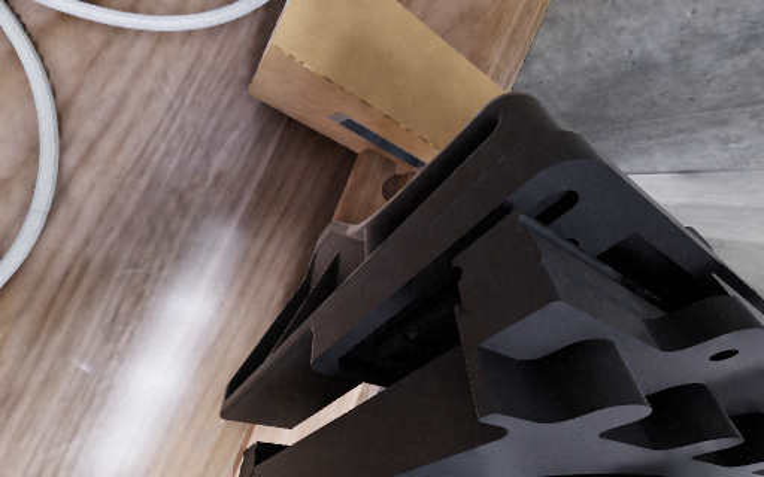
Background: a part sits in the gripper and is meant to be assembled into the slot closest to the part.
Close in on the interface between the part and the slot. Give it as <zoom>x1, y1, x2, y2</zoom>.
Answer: <zoom>290, 80, 470, 260</zoom>
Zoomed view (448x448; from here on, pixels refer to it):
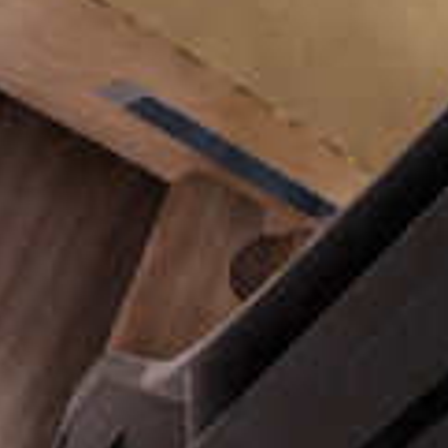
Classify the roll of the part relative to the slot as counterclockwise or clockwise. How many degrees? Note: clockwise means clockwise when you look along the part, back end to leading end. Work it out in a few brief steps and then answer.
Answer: Across its leading end, its midline runs from (181, 172) to (358, 262)
Matched to the slot, that would run from (186, 170) to (351, 263)
So it's rolled about 8° counterclockwise
=> Counterclockwise, 8 deg
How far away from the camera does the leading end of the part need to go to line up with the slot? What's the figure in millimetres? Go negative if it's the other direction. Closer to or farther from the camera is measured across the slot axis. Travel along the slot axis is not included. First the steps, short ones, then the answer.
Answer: Leading end at (273, 219), slot at (237, 161)
Gap along the axis ≈ 2.1 mm
Pushed straight in, it lands at (278, 209)
Its miss has a component of 27.5 px away from the camera
Scale that way ≈ 1.52 px/mm
Offset = 27.5 / 1.52 = 18.1 mm
=> -18.1
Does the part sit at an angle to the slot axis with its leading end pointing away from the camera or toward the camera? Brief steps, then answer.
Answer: If it were straight, the part would be seen about 76° from end-on
It's seen about 75° from end-on
Its back end leans 76 - 75 = 1° toward the camera, so its leading end points away from the camera
=> Away
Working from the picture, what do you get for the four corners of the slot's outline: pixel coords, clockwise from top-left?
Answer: (120, 106), (148, 94), (348, 214), (309, 216)
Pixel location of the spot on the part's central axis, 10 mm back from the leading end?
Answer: (254, 269)
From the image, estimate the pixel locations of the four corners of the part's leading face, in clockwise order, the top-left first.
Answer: (172, 177), (191, 166), (373, 260), (345, 265)
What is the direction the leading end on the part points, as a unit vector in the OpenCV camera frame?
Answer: [0.36, -0.93, 0.07]
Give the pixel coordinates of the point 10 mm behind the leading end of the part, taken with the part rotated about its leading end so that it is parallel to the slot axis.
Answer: (253, 269)
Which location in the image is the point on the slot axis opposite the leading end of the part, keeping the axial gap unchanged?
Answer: (232, 173)
